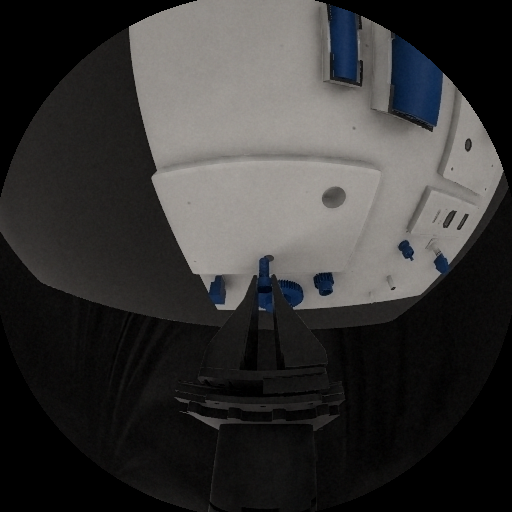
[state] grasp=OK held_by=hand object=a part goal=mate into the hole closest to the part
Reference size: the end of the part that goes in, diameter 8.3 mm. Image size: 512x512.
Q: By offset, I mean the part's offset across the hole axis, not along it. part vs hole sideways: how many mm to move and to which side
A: 3.8 mm, right
